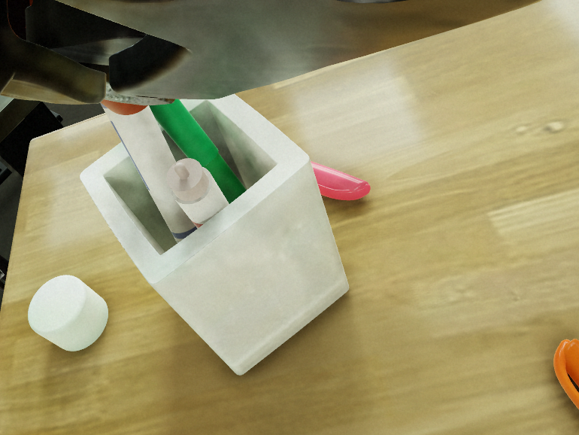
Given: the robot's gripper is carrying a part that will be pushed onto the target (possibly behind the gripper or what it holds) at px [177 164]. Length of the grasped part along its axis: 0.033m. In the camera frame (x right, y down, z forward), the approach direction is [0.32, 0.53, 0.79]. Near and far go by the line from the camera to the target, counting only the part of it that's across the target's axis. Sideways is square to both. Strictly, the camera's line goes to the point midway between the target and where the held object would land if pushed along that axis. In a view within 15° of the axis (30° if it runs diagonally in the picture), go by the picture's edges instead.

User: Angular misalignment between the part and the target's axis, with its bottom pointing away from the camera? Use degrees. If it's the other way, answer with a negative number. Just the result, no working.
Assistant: 24

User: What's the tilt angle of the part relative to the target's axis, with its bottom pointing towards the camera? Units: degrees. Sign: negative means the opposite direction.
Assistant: -24
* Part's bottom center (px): [129, 85]
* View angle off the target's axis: 48°
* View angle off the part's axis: 34°
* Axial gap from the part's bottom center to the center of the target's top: 31.6 mm
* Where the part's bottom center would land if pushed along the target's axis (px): [179, 165]
